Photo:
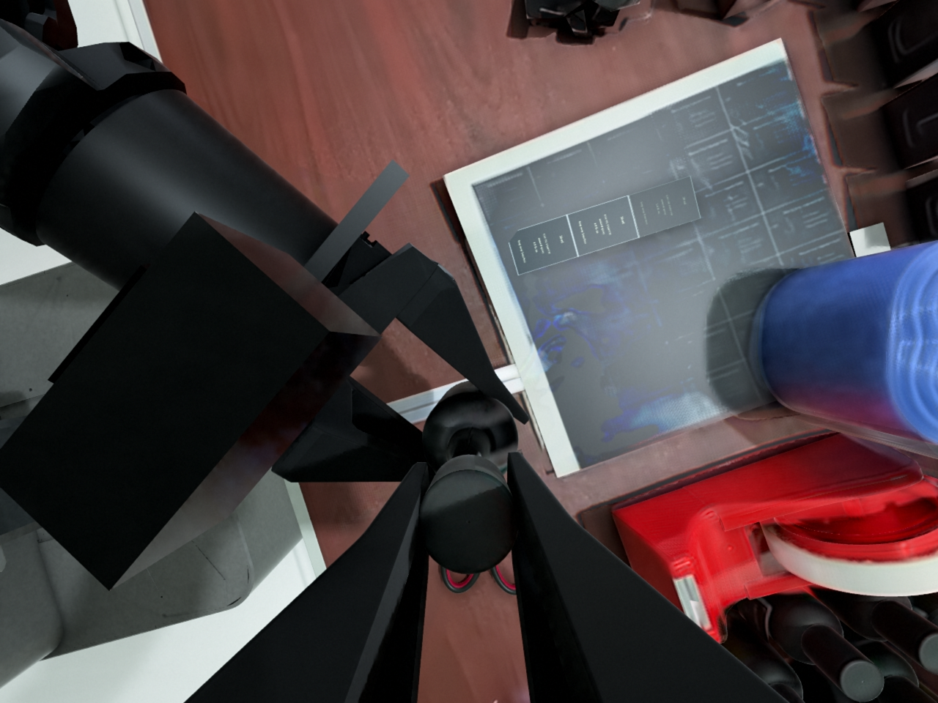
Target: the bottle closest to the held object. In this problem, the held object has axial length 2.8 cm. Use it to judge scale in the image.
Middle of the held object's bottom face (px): x=469, y=493
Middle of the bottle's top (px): x=466, y=465
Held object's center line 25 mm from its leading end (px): x=468, y=518
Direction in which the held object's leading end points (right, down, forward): [0.01, 0.12, 0.99]
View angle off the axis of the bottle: 17°
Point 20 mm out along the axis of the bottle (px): x=461, y=488
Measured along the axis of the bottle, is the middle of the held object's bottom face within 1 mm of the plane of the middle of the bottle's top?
No
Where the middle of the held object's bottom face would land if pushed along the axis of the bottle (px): x=470, y=481
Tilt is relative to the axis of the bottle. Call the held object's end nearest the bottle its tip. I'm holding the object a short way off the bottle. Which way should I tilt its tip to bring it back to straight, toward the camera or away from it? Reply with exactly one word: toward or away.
toward
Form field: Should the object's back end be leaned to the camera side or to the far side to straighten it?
The back end should be leaned 9° to the far side.
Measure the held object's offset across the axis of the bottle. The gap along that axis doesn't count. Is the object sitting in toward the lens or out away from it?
out
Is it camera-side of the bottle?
No.
